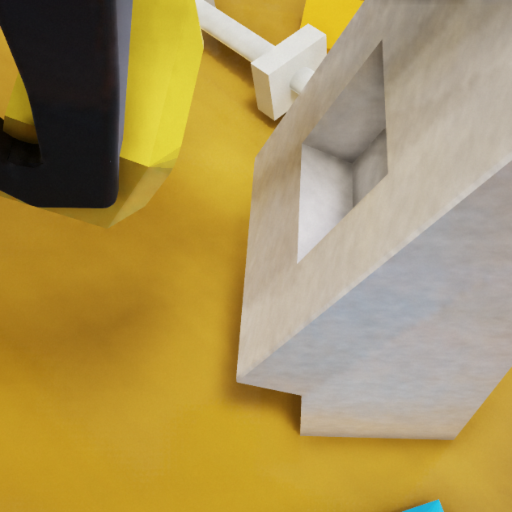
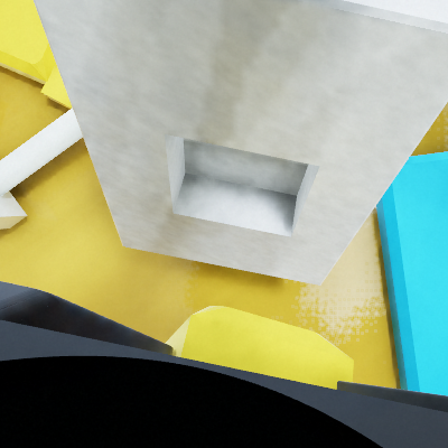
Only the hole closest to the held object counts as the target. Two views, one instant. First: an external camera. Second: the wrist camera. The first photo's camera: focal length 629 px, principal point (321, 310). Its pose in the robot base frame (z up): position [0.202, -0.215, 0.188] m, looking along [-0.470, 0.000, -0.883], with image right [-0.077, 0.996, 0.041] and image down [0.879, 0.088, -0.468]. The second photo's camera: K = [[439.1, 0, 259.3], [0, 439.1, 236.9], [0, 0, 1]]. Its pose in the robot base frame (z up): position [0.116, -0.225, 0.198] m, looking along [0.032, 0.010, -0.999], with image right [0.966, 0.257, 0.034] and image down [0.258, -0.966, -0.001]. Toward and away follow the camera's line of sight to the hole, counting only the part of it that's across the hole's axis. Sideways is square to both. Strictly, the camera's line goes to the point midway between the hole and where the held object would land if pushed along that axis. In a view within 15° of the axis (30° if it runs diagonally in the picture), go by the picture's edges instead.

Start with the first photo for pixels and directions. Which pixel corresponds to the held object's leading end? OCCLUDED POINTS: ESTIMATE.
(171, 128)
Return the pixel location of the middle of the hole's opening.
(337, 156)
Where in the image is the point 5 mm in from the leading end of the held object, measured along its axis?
(143, 117)
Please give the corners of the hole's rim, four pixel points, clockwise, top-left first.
(382, 39), (388, 173), (297, 263), (301, 143)
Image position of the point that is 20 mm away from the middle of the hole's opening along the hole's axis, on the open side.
(250, 120)
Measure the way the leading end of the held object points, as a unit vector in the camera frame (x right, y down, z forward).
[0.86, 0.25, 0.43]
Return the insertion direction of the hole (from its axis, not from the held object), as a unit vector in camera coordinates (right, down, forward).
[0.87, 0.24, 0.43]
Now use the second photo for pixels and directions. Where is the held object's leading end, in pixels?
(250, 333)
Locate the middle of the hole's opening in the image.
(236, 192)
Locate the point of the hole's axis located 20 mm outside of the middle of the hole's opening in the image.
(221, 263)
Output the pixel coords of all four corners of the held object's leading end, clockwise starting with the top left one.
(206, 298), (337, 336), (282, 358), (177, 330)
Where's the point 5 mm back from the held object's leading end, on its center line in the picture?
(246, 355)
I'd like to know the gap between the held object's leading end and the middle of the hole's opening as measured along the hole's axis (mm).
34.9 mm
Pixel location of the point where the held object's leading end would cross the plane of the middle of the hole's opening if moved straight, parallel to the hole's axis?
(273, 199)
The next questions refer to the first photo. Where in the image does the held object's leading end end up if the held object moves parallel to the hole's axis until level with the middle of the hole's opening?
(338, 191)
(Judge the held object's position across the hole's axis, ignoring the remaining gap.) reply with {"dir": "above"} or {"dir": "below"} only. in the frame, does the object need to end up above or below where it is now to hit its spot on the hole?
{"dir": "above"}
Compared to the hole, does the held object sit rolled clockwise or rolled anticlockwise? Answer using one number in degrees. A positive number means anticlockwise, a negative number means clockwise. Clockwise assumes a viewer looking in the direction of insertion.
-14
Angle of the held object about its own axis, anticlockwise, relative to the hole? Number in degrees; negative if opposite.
-14
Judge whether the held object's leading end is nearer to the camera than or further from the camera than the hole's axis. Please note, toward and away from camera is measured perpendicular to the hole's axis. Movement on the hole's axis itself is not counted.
Nearer
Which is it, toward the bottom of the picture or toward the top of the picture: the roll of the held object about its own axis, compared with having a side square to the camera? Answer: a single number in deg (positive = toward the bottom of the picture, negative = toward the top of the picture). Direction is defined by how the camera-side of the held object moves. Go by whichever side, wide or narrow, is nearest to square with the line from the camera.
-29
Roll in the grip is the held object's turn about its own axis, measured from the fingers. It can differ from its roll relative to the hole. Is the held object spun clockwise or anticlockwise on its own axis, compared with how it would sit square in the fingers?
Clockwise
